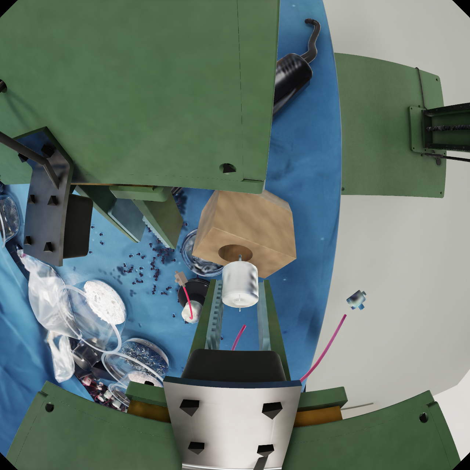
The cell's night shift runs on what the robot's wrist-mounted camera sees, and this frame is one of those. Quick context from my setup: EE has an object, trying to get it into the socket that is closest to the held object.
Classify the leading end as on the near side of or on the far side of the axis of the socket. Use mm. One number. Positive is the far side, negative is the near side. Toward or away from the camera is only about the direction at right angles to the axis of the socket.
-8.2
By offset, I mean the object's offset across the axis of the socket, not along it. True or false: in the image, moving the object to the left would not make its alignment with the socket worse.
True
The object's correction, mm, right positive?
-3.6 mm
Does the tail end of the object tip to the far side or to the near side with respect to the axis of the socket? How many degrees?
6° to the near side
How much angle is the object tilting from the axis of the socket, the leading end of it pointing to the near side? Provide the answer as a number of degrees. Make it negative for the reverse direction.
-6
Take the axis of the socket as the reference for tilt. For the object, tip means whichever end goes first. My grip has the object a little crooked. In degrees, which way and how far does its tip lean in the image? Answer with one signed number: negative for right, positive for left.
3°
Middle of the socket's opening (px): (235, 254)
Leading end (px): (240, 255)
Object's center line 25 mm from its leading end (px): (239, 285)
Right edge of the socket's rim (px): (252, 255)
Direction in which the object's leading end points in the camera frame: [0.02, -0.74, 0.67]
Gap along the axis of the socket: 5.5 mm
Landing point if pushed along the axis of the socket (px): (240, 248)
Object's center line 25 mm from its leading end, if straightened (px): (237, 287)
